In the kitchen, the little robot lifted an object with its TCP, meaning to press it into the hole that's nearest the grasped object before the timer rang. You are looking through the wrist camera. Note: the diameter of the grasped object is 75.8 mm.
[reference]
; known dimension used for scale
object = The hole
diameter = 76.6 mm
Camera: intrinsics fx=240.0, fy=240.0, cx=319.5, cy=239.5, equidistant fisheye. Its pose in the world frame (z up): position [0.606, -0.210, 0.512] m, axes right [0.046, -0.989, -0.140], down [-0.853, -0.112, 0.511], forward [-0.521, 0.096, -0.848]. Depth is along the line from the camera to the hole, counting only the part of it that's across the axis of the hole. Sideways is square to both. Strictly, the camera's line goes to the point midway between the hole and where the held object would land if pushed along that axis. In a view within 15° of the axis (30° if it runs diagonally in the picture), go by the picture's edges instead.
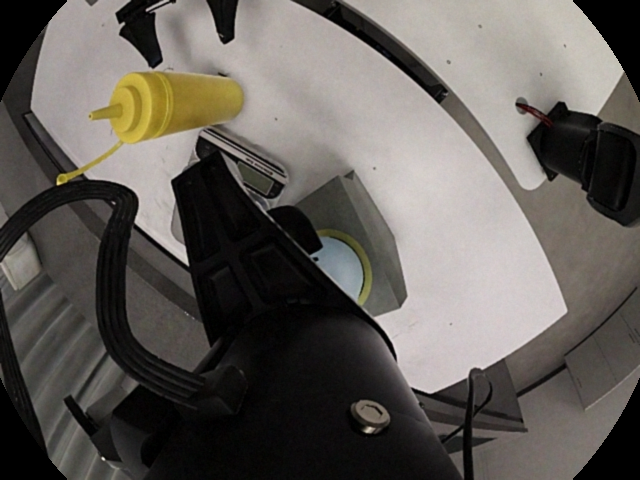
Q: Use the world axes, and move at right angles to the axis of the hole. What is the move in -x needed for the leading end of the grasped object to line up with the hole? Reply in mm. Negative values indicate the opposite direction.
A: 2.6
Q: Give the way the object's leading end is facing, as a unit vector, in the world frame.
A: [-0.38, -0.04, -0.92]
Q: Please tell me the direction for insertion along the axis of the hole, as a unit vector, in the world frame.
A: [-0.35, -0.42, -0.84]
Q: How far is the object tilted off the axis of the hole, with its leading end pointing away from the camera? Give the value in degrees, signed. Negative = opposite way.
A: 19
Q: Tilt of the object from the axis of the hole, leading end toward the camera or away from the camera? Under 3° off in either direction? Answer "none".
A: away
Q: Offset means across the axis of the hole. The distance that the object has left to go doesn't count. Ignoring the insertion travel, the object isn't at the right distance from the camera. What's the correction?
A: Move it farther from the camera.
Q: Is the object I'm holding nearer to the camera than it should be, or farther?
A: It's nearer than it should be.
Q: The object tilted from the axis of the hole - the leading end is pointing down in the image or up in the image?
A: up
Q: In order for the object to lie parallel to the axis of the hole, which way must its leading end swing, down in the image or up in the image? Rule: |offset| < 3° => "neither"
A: down
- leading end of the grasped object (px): (321, 276)
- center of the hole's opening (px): (328, 274)
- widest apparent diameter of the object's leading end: 81 px
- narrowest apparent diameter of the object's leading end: 76 px
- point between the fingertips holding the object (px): (311, 300)
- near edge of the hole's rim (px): (361, 260)
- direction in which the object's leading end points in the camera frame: [0.15, -0.14, 0.98]
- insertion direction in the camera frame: [0.51, -0.08, 0.85]
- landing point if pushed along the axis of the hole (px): (331, 273)
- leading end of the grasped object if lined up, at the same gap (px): (318, 278)
